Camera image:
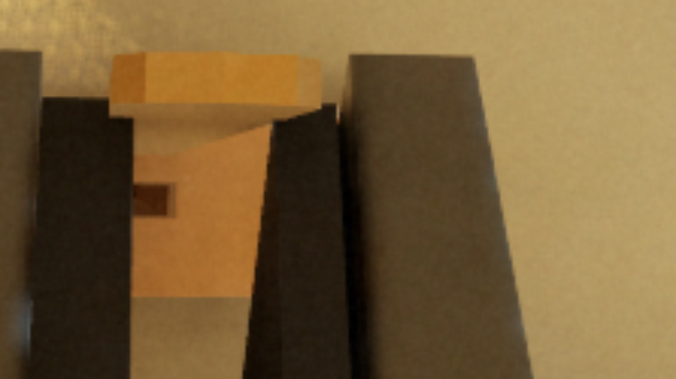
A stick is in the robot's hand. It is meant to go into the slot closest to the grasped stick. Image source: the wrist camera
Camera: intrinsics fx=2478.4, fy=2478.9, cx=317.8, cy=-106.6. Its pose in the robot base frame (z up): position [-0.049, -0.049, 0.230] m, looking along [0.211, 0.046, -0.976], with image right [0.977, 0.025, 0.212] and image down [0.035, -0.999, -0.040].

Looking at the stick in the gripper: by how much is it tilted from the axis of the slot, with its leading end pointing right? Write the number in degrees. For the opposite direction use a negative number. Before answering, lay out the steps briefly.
Leading end at (133, 147)
50 mm back along its center line: (146, 136)
If it were straight, that would be at (246, 196)
The difference has a component of 98.7 px left
At about 16.2 px/mm, that's 98.7 / 16.2 = 6.1 mm
Its tail end leans asin(6.1 / 50) = 7° that way, so its leading end points right
Answer: +7
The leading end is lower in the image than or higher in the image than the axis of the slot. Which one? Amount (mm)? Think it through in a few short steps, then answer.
Leading end at (133, 147), slot at (126, 200)
Gap along the axis ≈ 2.2 mm
Pushed straight in, it lands at (129, 145)
Its miss has a component of 54.7 px up in the image
Scale that way ≈ 12.3 px/mm
Offset = 54.7 / 12.3 = 4.4 mm
Answer: 4.4 mm higher
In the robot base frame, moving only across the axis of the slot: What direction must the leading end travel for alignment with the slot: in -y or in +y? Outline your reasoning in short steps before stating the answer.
Move right ≈ -0.2 mm, along [1.00, 0.03, 0.00]
Move down in the image ≈ 4.4 mm, along [0.03, -1.00, 0.00]
y: -0.2 × 0.03 + 4.4 × -1.0 = -4.4 mm
Answer: -y
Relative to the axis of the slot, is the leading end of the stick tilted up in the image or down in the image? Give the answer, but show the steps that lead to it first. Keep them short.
Leading end at (133, 147)
50 mm back along its center line: (146, 136)
If it were straight, that would be at (246, 196)
The difference has a component of 60.9 px up in the image
At about 16.47 px/mm, that's 60.9 / 16.47 = 3.7 mm
Its tail end leans asin(3.7 / 50) = 4° that way, so its leading end points down in the image
Answer: Down
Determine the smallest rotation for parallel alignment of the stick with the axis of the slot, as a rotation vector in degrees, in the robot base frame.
[4, 7, 0]
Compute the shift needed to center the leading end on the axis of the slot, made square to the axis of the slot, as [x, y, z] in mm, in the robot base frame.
[-0.1, -4.5, 0.0]
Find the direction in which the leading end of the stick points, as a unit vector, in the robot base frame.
[0.12, -0.07, -0.99]
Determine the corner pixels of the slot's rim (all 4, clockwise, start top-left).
(85, 184), (168, 185), (167, 216), (84, 215)
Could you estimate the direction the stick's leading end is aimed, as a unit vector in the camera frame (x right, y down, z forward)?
[-0.09, 0.11, 0.99]
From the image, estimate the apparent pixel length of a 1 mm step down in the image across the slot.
12.3
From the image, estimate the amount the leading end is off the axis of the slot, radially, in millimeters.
4.5
